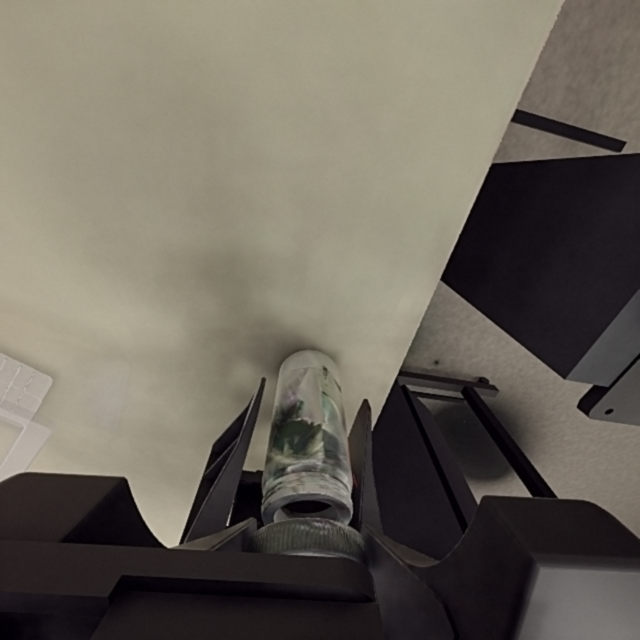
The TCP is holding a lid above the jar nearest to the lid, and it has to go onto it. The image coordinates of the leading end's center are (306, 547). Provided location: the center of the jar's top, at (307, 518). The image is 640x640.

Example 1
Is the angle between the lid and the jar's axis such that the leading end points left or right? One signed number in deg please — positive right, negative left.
1
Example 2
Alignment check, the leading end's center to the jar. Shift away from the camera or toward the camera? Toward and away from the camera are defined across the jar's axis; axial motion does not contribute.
away
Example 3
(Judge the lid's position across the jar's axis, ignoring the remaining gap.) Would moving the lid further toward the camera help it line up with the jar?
No
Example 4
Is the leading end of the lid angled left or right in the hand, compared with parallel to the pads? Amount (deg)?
Can't tell exactly from this view: probably between 32 degrees left and 8 degrees right. A closer look or another angle would help.
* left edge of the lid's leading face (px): (246, 548)
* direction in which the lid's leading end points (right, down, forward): [-0.02, -0.49, 0.87]
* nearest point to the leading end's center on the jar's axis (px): (306, 553)
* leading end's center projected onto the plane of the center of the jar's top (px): (306, 512)
